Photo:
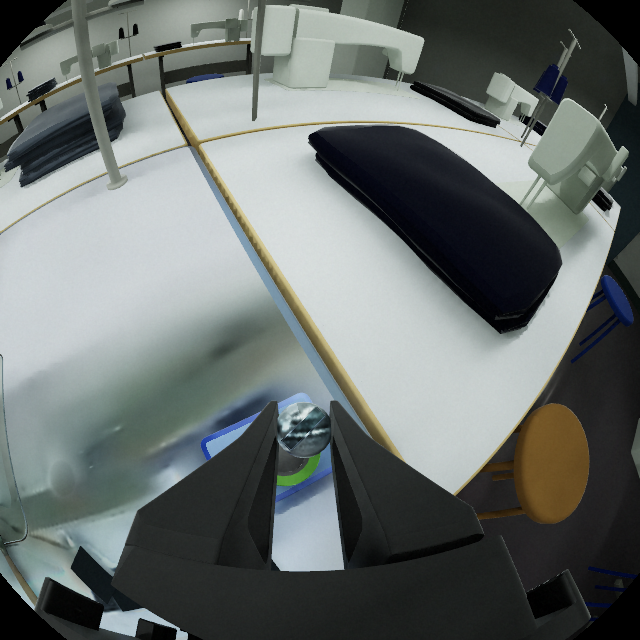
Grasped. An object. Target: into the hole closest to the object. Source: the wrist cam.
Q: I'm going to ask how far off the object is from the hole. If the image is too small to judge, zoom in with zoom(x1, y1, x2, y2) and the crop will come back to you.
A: zoom(250, 370, 400, 520)
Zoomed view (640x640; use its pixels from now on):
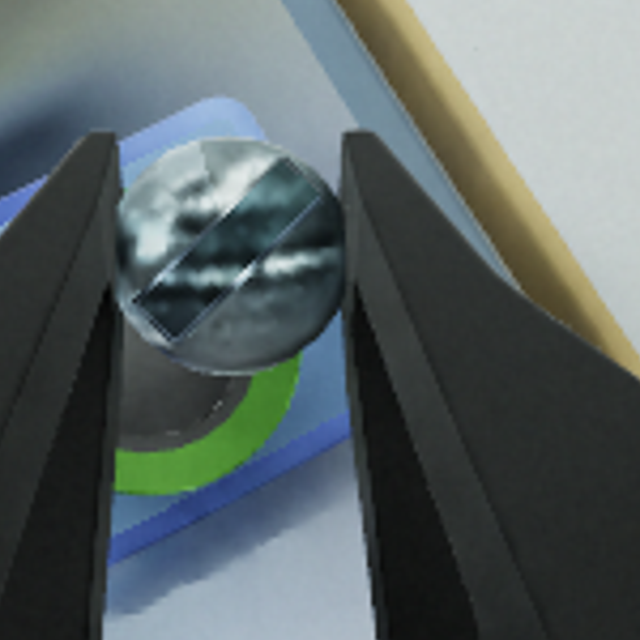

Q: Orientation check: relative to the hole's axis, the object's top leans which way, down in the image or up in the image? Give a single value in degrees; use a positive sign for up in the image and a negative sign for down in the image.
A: -1

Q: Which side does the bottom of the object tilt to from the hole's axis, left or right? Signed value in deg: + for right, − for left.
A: 5

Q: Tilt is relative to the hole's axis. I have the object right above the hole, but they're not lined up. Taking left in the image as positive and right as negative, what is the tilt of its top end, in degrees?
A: 5°

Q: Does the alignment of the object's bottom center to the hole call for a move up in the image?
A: no

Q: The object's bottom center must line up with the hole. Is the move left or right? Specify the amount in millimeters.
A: 8 mm left

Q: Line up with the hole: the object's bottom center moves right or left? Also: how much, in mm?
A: 8 mm left

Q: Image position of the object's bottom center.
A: (230, 264)

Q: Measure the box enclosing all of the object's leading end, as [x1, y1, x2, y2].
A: [116, 154, 344, 376]

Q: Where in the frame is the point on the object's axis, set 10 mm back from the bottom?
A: (230, 251)

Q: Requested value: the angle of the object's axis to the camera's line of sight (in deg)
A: 7

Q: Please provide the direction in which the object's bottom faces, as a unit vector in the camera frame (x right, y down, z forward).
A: [-0.05, 0.49, 0.87]

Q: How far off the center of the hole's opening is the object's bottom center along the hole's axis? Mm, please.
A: Can't tell exactly from nearly end-on: roughly 14 to 29 mm. A side view would settle it.

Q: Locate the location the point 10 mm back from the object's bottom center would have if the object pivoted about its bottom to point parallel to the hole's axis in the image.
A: (240, 250)

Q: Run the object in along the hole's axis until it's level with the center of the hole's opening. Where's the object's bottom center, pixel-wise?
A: (212, 288)

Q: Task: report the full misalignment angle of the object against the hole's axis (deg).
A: 5
